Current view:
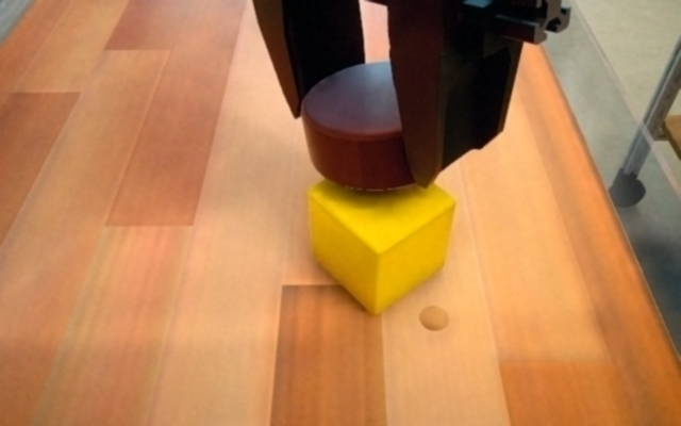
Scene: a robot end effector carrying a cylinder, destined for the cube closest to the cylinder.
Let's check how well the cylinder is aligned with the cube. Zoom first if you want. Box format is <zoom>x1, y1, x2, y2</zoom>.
<zoom>210, 70, 500, 360</zoom>
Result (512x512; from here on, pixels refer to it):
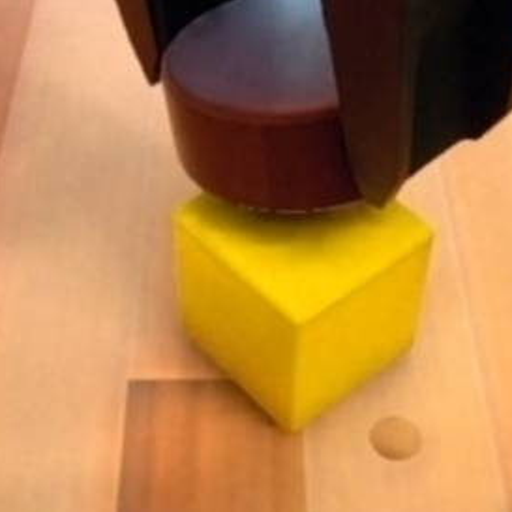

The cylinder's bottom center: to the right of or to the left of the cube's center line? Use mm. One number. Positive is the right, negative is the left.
0.4

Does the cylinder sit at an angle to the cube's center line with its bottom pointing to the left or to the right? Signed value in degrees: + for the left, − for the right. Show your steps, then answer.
Bottom at (310, 136)
10 mm back along its center line: (303, 80)
If it were straight, that would be at (312, 85)
The difference has a component of 9.4 px to the left
At about 6.65 px/mm, that's 9.4 / 6.65 = 1.4 mm
Its tail end leans asin(1.4 / 10) = 8° that way, so its bottom points to the right
=> -8

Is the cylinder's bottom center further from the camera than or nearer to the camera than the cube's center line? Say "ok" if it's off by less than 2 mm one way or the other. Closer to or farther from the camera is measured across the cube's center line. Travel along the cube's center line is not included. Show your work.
Bottom at (310, 136), cube at (302, 217)
Gap along the axis ≈ 5.5 mm
Pushed straight on, it lands at (308, 162)
Its miss has a component of 55.1 px further from the camera
Scale that way ≈ 4.39 px/mm
Offset = 55.1 / 4.39 = 12.6 mm
=> Further

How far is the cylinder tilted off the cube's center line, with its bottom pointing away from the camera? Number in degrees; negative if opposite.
-7

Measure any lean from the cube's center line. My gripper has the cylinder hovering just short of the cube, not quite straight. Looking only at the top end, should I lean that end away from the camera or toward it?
Toward the camera.

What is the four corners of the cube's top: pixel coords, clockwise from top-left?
(169, 208), (308, 130), (439, 227), (295, 322)

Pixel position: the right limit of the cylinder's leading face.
(445, 126)

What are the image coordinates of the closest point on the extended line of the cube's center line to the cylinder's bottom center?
(304, 191)
